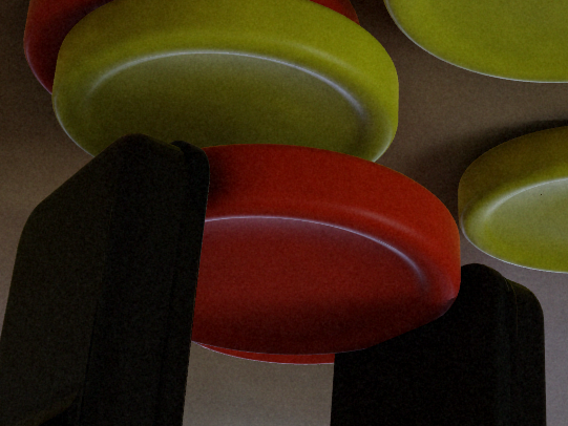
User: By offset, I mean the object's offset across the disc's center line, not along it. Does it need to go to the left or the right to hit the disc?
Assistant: left
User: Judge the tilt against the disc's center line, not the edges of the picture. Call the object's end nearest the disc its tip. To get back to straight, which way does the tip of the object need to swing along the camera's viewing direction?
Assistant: Toward the camera
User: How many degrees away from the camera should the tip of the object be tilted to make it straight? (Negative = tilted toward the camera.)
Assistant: -4°
